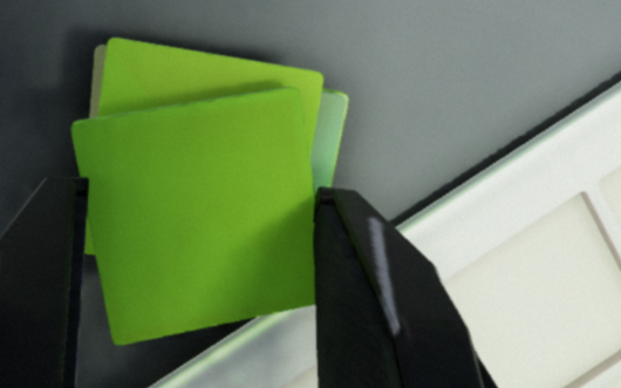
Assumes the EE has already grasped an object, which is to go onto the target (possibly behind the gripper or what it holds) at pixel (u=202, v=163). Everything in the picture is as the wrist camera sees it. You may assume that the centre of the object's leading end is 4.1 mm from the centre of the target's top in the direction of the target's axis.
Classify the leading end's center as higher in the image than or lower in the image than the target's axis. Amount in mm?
Lower, 5.3 mm
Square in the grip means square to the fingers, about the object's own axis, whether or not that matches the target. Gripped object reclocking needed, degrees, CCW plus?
-15°
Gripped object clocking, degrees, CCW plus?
+15°
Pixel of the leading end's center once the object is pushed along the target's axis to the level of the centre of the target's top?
(200, 205)
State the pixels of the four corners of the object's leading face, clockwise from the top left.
(70, 121), (294, 85), (324, 295), (113, 339)
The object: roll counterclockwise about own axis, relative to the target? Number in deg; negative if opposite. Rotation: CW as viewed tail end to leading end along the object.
18
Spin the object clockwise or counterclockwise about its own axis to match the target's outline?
Clockwise
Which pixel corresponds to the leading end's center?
(203, 212)
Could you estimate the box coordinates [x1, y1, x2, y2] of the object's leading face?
[70, 85, 324, 339]
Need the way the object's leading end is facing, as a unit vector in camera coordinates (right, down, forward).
[-0.22, -0.16, 0.96]
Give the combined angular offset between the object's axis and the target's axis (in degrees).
3 deg
